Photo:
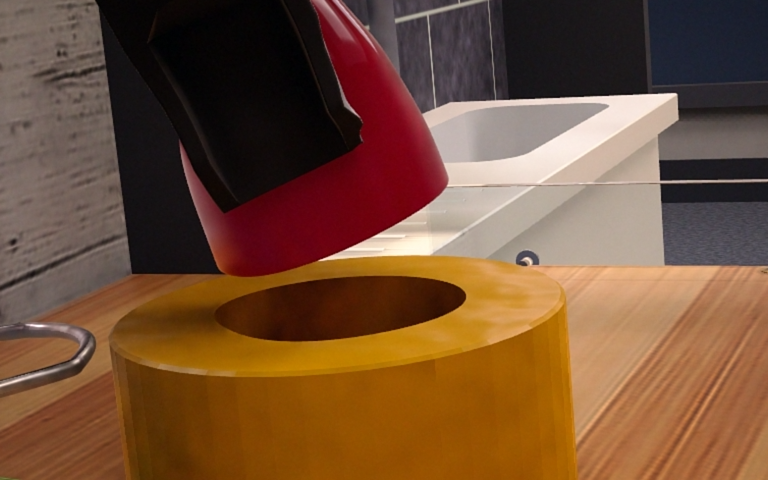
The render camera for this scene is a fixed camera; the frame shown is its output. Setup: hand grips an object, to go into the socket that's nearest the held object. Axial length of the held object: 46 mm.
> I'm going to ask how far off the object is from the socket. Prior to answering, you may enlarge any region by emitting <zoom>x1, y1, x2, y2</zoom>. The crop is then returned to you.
<zoom>90, 10, 540, 460</zoom>
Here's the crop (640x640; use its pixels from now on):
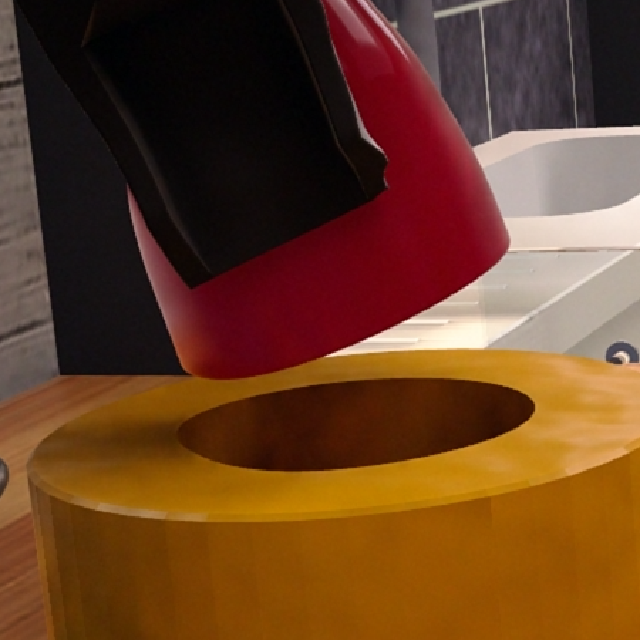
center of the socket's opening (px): [351, 420]
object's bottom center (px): [342, 307]
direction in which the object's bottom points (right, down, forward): [0.37, 0.90, 0.23]
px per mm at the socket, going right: 8.4
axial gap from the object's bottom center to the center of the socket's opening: 13.7 mm
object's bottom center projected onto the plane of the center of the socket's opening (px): [353, 420]
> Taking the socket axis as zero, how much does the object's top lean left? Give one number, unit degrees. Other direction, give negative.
16.7
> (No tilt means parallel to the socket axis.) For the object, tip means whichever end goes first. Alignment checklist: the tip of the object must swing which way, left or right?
left
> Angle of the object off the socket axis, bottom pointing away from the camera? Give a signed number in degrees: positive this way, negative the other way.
1.7
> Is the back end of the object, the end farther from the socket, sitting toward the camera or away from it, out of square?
Toward the camera
